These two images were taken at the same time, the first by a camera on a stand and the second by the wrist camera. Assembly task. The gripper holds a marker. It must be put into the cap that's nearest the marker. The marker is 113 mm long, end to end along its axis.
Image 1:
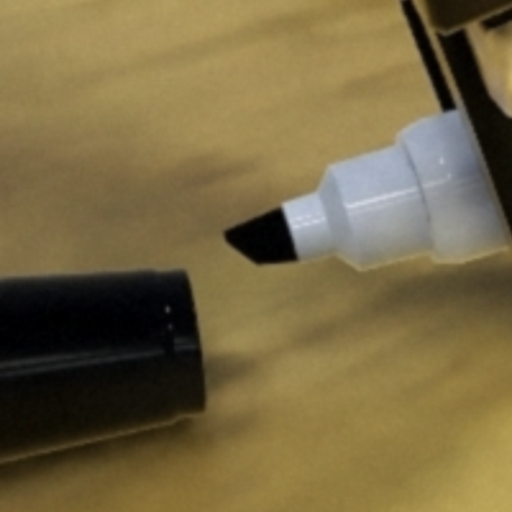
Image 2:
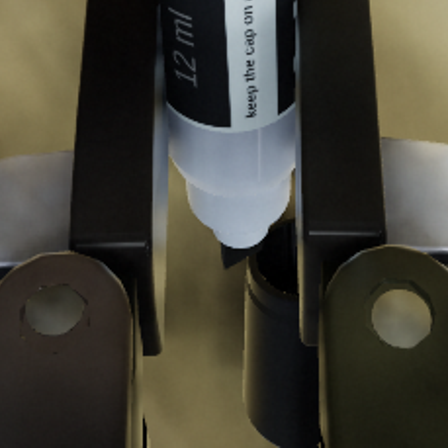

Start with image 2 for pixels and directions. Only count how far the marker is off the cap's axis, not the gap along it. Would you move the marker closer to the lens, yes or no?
No
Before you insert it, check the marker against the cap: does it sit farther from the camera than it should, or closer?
Closer
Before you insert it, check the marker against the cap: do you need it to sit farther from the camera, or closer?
Farther
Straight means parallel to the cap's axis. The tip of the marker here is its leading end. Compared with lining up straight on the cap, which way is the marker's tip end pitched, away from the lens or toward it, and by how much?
Away from the lens, 11.2°
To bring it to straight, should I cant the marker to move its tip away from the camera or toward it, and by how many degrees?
Tip toward the camera, 11.2°
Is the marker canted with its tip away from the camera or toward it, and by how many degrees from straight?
Tip away from the camera, 11.2°
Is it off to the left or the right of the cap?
left
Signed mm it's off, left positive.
9 mm
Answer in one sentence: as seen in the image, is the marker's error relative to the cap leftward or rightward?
Its error is leftward.
